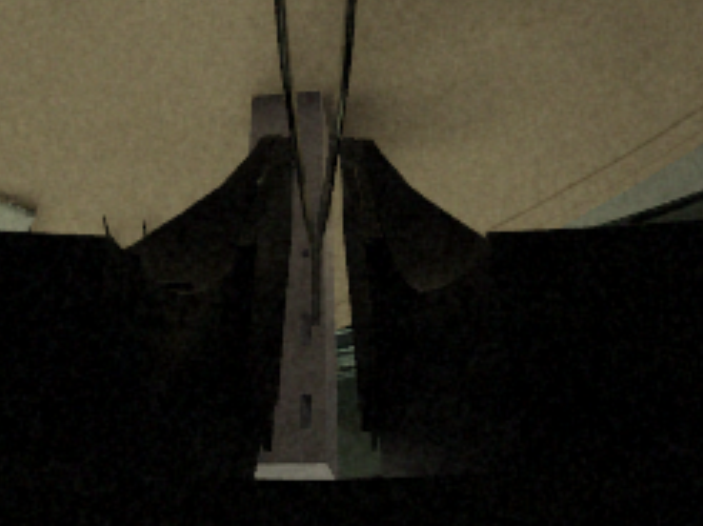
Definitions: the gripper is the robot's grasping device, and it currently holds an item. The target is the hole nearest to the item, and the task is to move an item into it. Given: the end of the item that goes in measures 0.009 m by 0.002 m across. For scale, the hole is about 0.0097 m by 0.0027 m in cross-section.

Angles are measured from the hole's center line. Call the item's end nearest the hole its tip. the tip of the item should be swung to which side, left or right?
right

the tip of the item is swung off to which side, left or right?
left

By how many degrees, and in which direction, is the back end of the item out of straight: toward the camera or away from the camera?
8°, away from the camera

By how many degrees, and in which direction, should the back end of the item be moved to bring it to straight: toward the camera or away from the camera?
8°, toward the camera

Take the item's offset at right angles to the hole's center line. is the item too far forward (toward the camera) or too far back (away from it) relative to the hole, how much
too far forward, 2.5 mm

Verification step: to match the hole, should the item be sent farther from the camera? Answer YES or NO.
YES

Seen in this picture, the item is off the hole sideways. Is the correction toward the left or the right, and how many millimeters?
Toward the left, 3.0 mm

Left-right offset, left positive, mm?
-3.0 mm

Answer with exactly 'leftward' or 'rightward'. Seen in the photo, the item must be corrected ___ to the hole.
leftward
